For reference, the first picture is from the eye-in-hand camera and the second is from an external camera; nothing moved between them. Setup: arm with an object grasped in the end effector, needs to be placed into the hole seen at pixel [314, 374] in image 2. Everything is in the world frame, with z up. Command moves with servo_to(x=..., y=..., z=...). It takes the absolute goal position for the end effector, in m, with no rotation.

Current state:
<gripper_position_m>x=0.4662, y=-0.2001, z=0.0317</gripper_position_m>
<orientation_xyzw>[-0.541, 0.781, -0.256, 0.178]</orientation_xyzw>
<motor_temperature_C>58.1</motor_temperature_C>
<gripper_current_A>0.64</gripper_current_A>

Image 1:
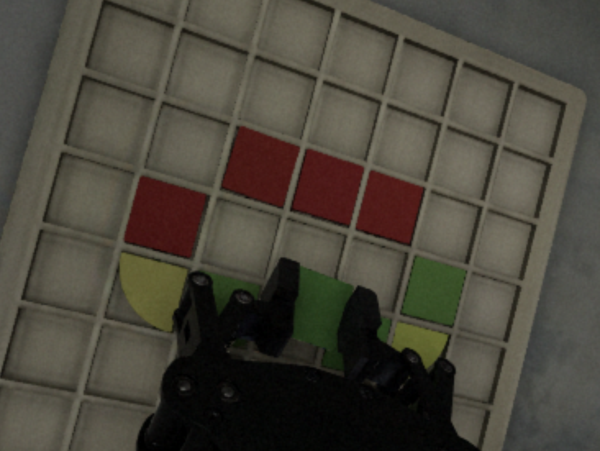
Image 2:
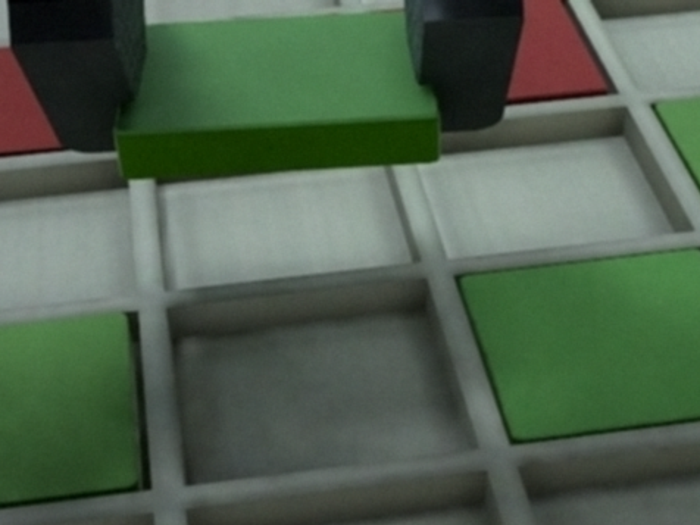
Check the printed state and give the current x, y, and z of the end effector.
x=0.4662, y=-0.2001, z=0.0317

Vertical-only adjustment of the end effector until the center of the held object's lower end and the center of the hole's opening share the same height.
servo_to(x=0.4662, y=-0.2001, z=0.0115)
